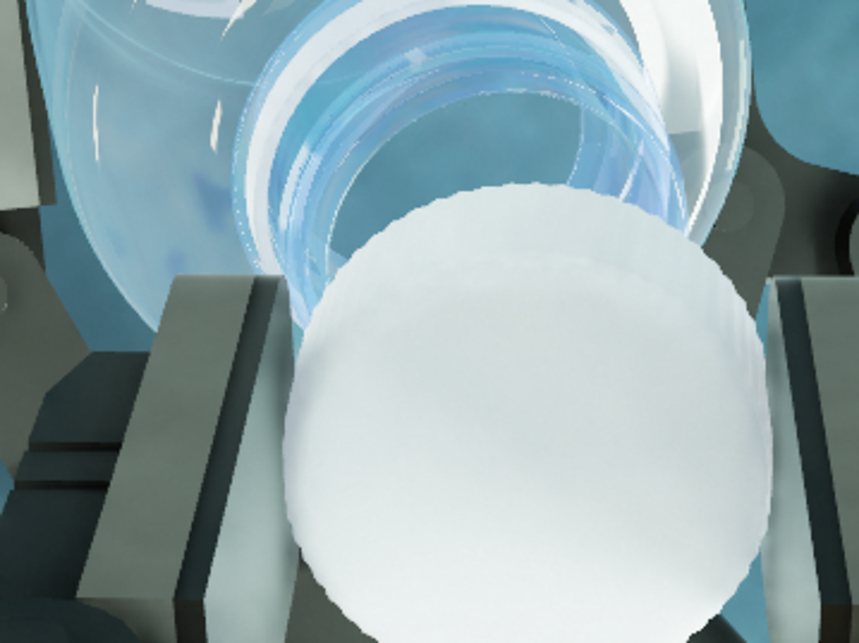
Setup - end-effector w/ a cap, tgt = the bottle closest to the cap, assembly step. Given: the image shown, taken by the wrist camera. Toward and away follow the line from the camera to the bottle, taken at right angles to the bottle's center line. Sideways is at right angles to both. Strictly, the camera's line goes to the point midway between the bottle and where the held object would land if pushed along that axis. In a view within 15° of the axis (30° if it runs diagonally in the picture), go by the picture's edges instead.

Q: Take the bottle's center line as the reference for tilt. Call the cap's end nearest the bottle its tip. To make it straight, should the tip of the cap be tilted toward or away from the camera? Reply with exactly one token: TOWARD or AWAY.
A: TOWARD
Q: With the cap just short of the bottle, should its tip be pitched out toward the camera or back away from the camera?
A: Out toward the camera
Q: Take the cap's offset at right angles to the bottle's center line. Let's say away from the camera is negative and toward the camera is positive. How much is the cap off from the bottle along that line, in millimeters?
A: -4.8 mm
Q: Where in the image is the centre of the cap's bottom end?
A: [532, 401]
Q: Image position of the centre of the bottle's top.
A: [499, 257]
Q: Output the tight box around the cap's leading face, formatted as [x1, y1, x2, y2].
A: [295, 181, 770, 607]
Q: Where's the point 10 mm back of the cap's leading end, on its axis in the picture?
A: [527, 472]
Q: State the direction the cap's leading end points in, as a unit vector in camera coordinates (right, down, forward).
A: [0.04, -0.41, 0.91]
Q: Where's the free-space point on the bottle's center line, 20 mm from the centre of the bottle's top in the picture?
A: [570, 381]
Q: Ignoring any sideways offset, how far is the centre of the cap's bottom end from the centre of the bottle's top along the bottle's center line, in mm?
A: 11.5 mm
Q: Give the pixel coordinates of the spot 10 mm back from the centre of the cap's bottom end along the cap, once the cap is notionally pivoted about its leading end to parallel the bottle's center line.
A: [568, 471]
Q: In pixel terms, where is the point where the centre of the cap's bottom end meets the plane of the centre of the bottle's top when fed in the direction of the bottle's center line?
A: [494, 329]
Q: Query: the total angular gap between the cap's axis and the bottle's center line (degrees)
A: 15 degrees
